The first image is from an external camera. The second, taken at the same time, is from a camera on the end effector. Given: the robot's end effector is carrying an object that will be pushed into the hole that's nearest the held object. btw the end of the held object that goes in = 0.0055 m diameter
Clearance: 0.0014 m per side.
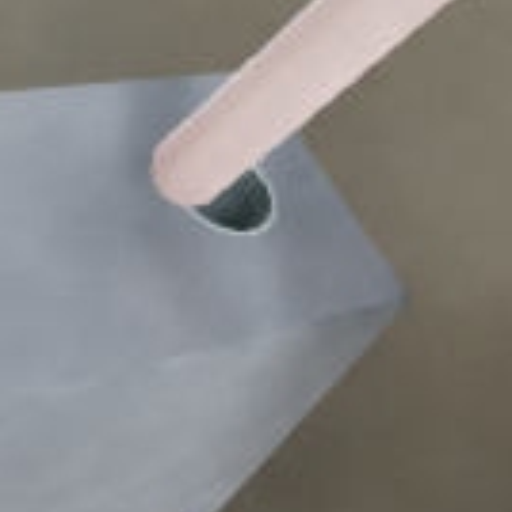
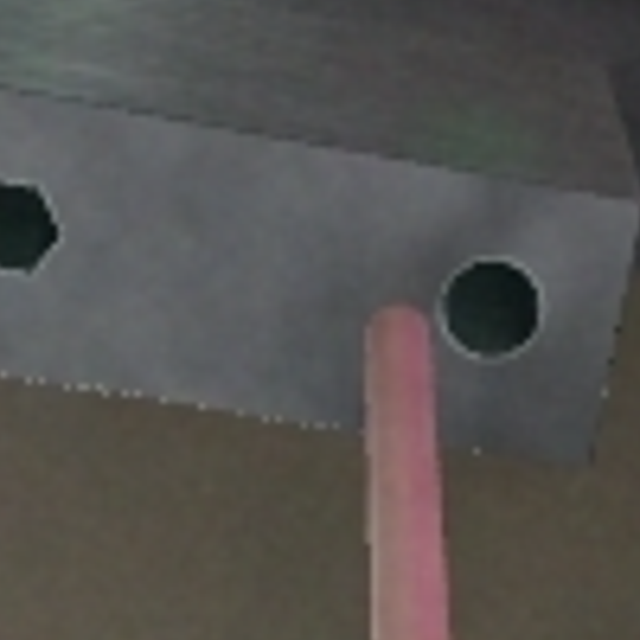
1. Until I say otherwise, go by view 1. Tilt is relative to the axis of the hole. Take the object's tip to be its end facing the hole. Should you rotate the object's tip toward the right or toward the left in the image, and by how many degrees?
Toward the right, 10°

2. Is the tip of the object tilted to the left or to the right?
The tip is tilted to the left.

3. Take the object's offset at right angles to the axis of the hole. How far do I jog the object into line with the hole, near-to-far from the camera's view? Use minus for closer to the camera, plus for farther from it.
+8 mm

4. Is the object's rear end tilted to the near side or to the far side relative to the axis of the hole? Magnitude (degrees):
Near side, 4°

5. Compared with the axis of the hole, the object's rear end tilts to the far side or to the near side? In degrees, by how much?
Near side, 4°

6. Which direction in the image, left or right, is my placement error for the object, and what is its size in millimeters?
Left, 3 mm

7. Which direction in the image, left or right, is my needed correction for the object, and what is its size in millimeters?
Right, 3 mm
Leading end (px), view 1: (173, 182)
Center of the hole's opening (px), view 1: (223, 187)
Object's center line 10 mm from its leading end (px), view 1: (257, 108)
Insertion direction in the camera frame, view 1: [-0.53, 0.64, 0.56]
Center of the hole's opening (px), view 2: (491, 309)
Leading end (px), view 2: (397, 324)
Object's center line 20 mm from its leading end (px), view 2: (402, 451)
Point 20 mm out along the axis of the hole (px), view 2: (503, 390)
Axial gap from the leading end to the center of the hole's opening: 4 mm
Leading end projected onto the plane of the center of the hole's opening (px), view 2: (396, 309)
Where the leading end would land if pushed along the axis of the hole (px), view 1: (149, 216)

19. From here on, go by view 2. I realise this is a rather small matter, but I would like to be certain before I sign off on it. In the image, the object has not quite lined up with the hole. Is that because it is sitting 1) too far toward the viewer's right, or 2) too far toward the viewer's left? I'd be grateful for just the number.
2

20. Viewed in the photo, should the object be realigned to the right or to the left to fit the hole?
Right
